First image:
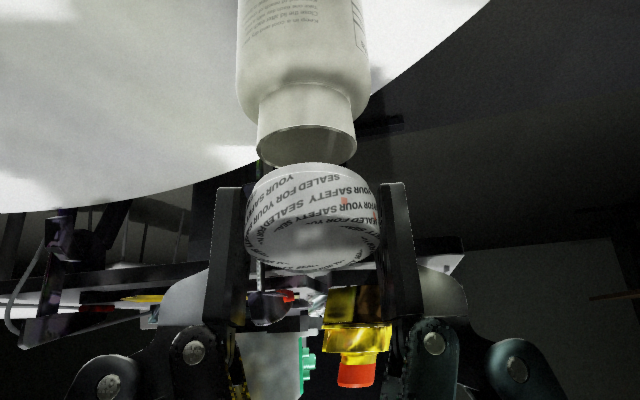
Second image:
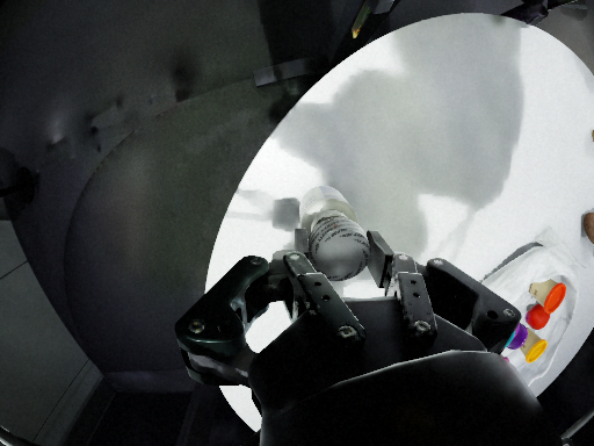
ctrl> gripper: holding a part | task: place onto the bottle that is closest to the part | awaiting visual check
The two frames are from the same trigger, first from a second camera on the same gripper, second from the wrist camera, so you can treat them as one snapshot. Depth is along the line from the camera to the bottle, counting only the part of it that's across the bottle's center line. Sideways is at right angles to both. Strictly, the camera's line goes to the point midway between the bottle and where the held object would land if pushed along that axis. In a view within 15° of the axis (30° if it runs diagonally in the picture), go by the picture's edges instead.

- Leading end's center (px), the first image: (311, 197)
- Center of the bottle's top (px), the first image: (306, 152)
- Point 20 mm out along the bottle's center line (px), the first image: (309, 210)
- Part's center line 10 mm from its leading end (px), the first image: (312, 225)
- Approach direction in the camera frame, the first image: [-0.05, -0.94, 0.34]
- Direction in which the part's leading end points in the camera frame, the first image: [-0.04, -0.86, 0.52]
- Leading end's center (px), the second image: (335, 241)
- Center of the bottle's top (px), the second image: (333, 236)
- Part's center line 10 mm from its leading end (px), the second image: (337, 250)
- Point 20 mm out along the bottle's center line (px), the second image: (337, 247)
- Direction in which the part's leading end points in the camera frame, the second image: [-0.01, -0.49, 0.87]
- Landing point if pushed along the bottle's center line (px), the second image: (332, 233)
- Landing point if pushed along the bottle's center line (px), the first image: (309, 154)
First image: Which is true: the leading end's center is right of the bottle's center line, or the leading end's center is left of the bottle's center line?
Right
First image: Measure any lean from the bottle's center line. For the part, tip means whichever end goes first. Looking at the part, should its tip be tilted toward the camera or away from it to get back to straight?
toward
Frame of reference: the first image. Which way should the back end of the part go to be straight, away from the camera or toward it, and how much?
Away from the camera, 11 degrees.
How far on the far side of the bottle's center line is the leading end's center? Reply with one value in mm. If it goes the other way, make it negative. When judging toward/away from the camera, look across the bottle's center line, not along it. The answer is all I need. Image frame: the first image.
2
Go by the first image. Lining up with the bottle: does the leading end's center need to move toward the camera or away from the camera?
Toward
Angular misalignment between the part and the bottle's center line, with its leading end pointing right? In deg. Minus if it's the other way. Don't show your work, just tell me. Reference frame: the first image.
1
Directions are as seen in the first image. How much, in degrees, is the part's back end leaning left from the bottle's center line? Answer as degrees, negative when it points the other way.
1
